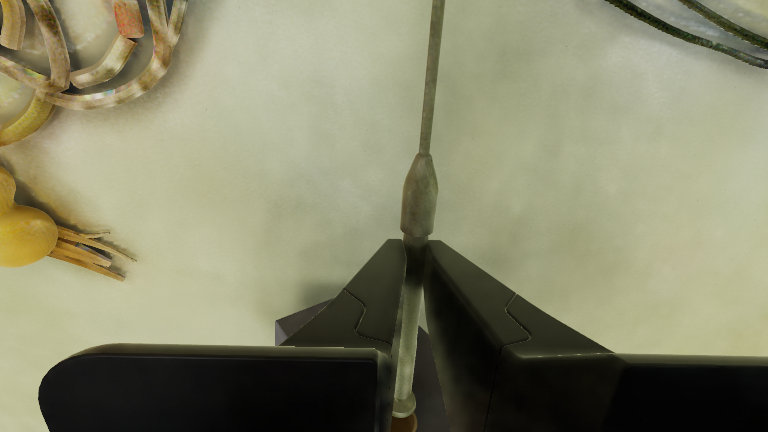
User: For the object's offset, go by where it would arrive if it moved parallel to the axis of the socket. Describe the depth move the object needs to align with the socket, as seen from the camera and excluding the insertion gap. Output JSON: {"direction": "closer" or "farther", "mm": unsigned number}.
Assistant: {"direction": "closer", "mm": 4.5}
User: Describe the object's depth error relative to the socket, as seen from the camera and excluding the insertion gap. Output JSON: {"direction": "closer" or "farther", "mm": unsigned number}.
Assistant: {"direction": "farther", "mm": 4.5}
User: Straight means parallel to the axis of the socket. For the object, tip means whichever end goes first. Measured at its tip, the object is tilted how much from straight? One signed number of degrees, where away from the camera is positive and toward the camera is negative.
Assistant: +2°
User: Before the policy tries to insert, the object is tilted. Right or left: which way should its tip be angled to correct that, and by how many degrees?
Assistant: Left, 5 degrees
